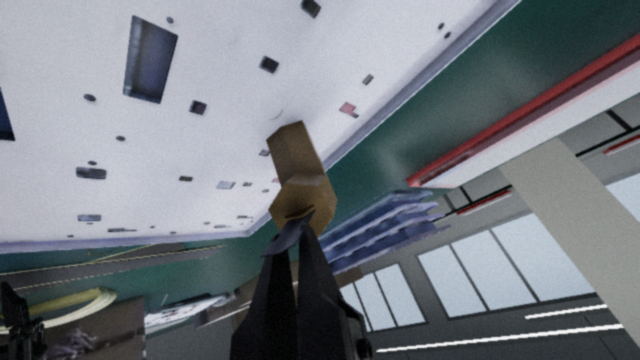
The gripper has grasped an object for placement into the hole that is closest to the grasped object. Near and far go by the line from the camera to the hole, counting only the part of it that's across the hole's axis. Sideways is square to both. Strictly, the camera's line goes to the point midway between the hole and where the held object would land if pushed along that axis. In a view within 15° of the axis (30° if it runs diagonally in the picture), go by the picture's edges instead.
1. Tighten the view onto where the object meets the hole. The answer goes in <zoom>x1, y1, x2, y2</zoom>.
<zoom>250, 180, 350, 280</zoom>
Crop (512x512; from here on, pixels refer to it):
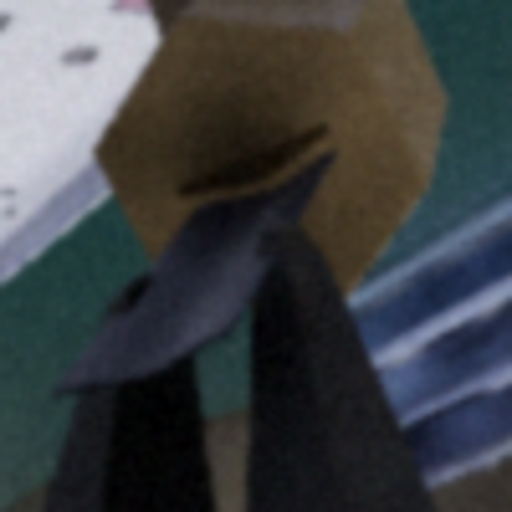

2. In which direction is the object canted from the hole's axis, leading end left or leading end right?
Right

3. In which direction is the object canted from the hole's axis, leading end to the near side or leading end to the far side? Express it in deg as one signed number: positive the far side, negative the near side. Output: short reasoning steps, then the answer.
Leading end at x=269, y=184
30 mm back along its center line: x=151, y=359
If it were straight, that would be at x=178, y=340
The difference has a component of 30.5 px to the far side
At about 12.78 px/mm, that's 30.5 / 12.78 = 2.4 mm
Its tail end leans asin(2.4 / 30) = 5° that way, so its leading end points to the near side
=> -5
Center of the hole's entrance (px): x=256, y=169
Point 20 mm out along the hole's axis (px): x=201, y=257
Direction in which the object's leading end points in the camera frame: [0.20, -0.26, 0.95]
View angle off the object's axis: 29 deg
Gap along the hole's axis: 2.1 mm
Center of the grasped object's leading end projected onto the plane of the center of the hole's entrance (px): x=273, y=176
